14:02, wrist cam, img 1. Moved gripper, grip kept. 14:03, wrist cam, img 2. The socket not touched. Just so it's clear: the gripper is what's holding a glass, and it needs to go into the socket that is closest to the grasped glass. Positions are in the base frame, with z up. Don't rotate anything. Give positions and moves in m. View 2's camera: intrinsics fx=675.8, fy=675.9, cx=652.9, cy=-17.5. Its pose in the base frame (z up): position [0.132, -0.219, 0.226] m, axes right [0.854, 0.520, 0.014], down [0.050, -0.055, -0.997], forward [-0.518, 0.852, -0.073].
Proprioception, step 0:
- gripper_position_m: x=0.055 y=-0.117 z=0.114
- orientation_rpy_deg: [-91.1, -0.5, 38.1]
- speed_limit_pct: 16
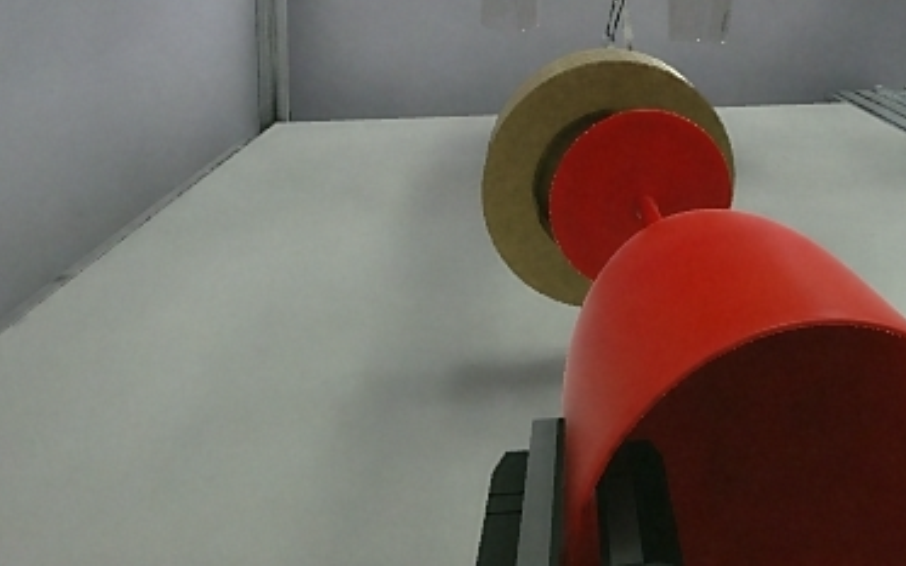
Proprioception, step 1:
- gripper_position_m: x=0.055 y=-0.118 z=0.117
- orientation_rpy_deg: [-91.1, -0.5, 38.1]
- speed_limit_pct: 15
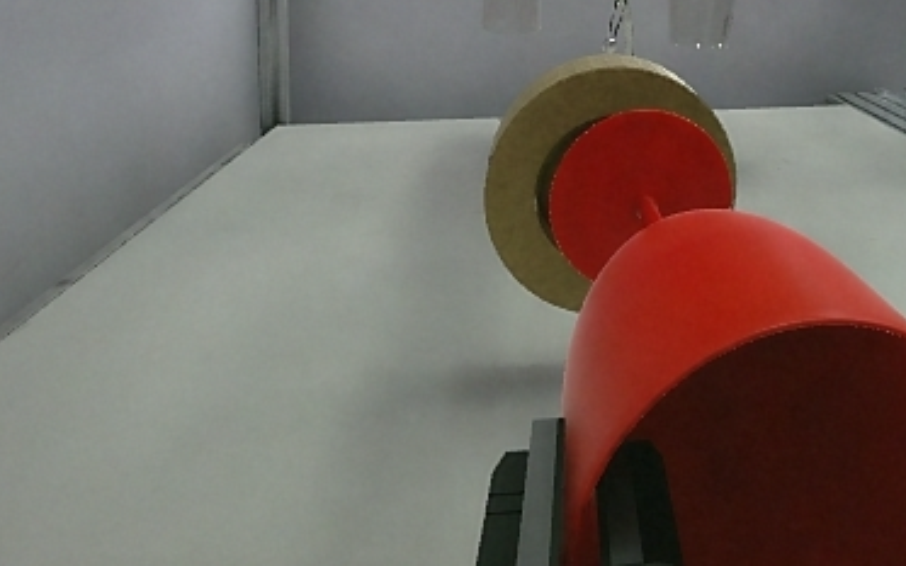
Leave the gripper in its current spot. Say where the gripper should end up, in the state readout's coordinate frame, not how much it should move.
x=0.055 y=-0.118 z=0.117
